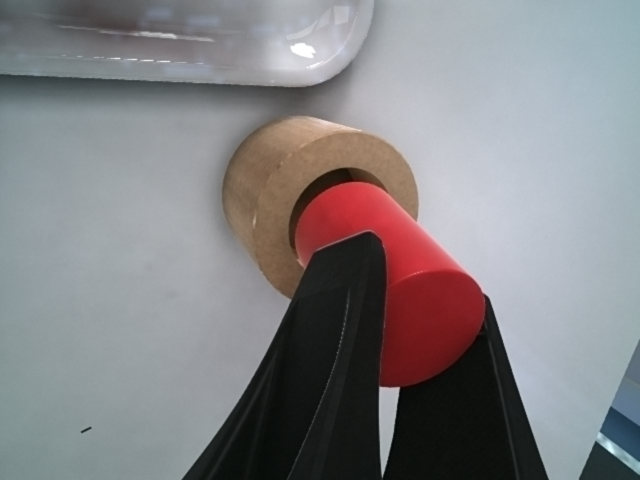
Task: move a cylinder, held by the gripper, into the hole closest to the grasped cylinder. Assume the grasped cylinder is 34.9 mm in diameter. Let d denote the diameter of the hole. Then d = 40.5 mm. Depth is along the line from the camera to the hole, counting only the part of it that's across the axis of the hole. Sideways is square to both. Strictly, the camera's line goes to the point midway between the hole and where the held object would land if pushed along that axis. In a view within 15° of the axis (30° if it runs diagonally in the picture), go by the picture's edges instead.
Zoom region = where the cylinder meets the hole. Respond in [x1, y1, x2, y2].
[200, 60, 590, 450]
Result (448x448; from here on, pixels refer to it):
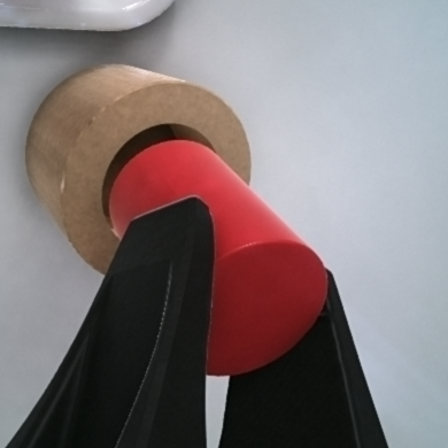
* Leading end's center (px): (169, 197)
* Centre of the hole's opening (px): (164, 189)
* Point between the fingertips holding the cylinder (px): (227, 259)
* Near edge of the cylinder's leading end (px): (123, 165)
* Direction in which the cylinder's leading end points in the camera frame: [-0.28, -0.49, 0.83]
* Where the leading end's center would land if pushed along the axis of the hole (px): (150, 183)
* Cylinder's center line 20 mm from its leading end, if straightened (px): (207, 224)
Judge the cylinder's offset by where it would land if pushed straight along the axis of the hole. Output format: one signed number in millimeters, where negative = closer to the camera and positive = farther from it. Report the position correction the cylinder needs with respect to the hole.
5.1
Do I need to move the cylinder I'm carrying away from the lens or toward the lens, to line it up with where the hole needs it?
I need to move it away from the lens.
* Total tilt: 11°
